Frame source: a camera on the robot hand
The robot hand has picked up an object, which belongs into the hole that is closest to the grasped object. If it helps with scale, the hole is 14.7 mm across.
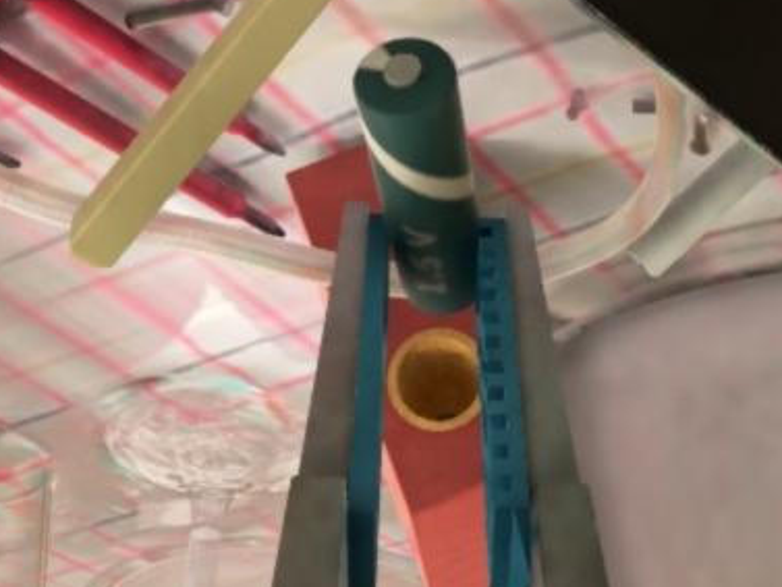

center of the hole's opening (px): (438, 377)
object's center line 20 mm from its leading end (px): (428, 196)
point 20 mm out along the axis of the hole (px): (427, 316)
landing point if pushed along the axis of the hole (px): (463, 390)
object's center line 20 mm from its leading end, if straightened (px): (431, 197)
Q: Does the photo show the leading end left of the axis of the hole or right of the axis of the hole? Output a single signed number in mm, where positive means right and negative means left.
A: +3.8
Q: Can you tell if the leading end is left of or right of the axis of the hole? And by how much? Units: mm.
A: 3.8 mm right
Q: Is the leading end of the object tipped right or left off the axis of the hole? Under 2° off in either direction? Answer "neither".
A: neither
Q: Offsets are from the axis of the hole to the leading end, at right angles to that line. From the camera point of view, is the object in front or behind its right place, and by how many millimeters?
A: In front, 2.9 mm
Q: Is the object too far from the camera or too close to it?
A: Too close to the camera, by 2.9 mm.
